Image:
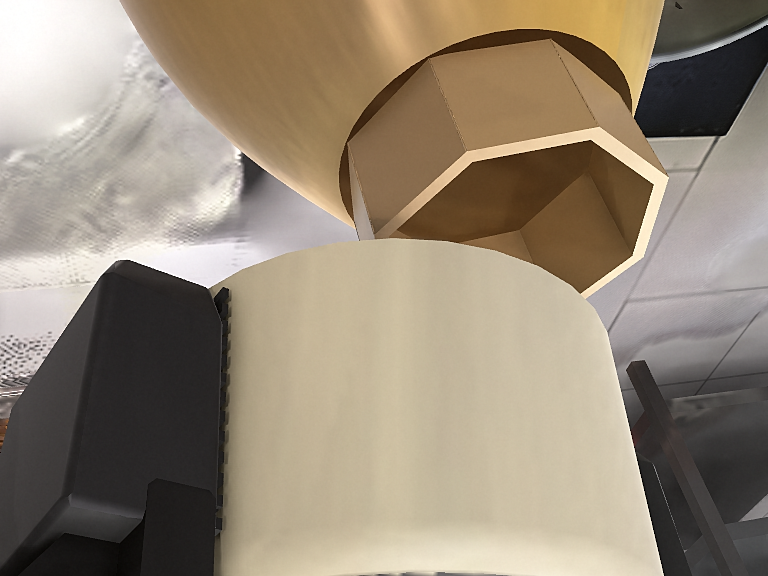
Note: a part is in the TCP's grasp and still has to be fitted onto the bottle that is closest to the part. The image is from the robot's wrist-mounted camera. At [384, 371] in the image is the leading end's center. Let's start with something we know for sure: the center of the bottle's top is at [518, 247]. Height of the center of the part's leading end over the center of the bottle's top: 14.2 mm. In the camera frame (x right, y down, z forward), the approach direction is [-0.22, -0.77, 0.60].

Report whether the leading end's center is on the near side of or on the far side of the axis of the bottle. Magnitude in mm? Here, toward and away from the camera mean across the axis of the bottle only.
8.8 mm to the near side

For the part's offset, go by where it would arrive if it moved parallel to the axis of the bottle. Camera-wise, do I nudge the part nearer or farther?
farther

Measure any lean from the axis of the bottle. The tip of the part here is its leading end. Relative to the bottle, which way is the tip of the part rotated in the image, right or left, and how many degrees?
Right, 10 degrees

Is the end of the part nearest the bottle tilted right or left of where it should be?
right

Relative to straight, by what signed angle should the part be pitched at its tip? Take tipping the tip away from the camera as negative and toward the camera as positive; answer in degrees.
+3°

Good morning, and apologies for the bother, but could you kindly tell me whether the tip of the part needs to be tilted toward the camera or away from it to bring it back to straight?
Toward

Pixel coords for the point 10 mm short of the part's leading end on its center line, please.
[389, 481]

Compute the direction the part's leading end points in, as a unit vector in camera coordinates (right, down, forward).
[-0.04, -0.79, 0.62]

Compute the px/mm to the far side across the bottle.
6.0

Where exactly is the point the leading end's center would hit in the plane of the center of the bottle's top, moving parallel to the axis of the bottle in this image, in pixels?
[350, 245]

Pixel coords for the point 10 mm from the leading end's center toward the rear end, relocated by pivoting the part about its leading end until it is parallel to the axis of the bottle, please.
[412, 478]
